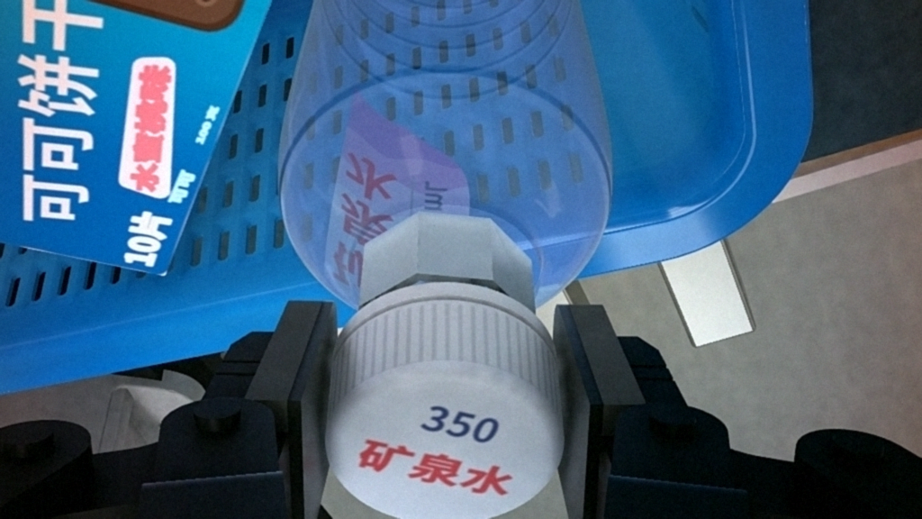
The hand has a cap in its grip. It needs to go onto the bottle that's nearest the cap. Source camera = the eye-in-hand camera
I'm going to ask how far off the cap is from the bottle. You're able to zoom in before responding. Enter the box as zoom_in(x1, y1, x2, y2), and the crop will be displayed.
zoom_in(270, 169, 620, 519)
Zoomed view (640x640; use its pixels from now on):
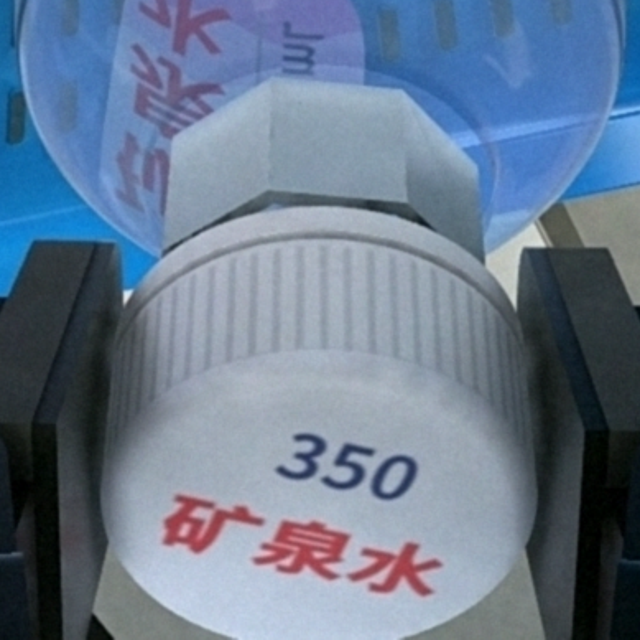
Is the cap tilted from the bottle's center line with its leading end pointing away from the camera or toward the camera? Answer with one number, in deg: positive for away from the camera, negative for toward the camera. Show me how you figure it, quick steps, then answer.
If it were straight, the cap would be seen about 49° from end-on
It's seen about 45° from end-on
Its tail end leans 49 - 45 = 4° toward the camera, so its leading end points away from the camera
=> 4
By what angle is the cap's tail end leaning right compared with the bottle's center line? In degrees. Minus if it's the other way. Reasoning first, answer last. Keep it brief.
Leading end at (319, 359)
10 mm back along its center line: (319, 452)
If it were straight, that would be at (318, 458)
The difference has a component of 0.5 px right
At about 13.05 px/mm, that's 0.5 / 13.05 = 0.0 mm
Its tail end leans asin(0.0 / 10) = 0° that way
=> 0
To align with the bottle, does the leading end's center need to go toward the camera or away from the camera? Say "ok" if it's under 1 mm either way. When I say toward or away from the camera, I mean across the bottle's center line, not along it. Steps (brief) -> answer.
Leading end at (319, 359), bottle at (318, 311)
Gap along the axis ≈ 2.2 mm
Pushed straight on, it lands at (319, 339)
Its miss has a component of 27.8 px away from the camera
Scale that way ≈ 8.41 px/mm
Offset = 27.8 / 8.41 = 3.3 mm
=> toward
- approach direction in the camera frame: [-0.01, -0.68, 0.74]
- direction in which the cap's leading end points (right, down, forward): [-0.01, -0.63, 0.77]
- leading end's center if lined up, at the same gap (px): (318, 331)
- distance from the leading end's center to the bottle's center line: 3.3 mm
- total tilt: 3°
